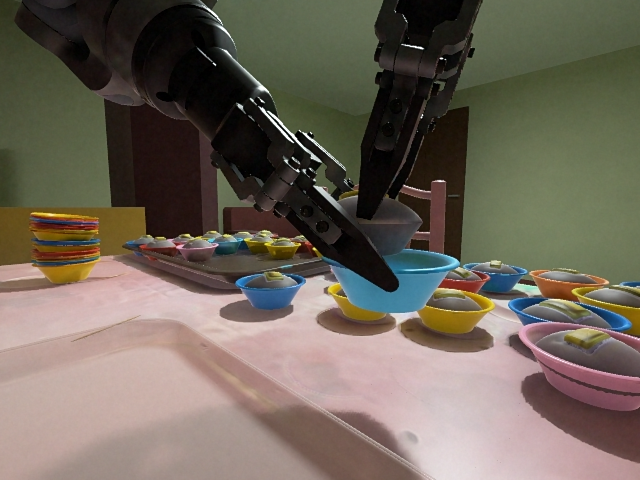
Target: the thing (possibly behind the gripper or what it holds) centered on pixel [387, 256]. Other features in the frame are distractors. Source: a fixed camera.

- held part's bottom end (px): [365, 251]
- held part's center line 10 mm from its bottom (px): [365, 235]
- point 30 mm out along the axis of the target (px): [389, 205]
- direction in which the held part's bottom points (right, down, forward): [-0.01, 0.99, 0.11]
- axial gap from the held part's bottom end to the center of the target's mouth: 0.23 cm
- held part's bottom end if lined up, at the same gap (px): [387, 252]
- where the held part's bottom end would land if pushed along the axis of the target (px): [365, 255]
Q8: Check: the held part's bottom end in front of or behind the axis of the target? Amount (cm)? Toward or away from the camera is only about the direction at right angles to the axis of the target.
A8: Unclear from this view: probably between 0.80 cm in front and 0.70 cm behind. A closer look or another angle would help.
